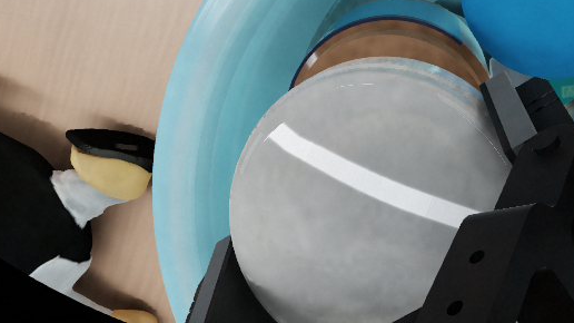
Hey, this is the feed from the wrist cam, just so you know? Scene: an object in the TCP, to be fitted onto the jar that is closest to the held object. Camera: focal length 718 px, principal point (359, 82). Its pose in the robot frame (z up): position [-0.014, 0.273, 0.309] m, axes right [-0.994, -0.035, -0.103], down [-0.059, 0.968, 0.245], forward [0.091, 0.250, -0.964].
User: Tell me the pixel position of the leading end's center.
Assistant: (386, 195)
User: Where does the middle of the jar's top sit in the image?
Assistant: (388, 136)
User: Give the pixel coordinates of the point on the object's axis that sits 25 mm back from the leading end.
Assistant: (371, 229)
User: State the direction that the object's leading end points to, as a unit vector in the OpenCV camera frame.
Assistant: [0.17, -0.14, 0.98]
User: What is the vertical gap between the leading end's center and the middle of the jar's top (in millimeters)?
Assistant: 37 mm
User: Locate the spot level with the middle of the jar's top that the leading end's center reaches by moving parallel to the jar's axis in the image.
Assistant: (394, 146)
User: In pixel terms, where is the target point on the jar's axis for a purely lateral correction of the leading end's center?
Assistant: (378, 184)
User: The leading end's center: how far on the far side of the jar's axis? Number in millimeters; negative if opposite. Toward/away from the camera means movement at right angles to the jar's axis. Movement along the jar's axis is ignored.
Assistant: 3
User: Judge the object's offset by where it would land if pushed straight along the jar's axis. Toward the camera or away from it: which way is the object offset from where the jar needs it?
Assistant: Away
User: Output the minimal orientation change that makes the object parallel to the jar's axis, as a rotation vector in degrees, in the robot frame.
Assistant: [-6, -4, 0]
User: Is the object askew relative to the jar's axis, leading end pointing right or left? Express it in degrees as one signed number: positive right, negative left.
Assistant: 5
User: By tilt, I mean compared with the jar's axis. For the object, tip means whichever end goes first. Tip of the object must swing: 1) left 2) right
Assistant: 1
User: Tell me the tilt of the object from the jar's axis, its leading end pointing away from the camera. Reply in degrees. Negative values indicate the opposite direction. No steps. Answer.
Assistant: 6
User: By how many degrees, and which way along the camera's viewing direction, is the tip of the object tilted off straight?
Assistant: 6° away from the camera
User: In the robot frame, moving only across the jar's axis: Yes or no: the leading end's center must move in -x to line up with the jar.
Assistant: No
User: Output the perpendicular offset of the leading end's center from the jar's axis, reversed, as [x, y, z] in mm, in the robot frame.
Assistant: [2.2, -2.8, 0.0]
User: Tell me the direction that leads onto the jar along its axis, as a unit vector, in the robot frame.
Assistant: [0.00, 0.00, -1.00]
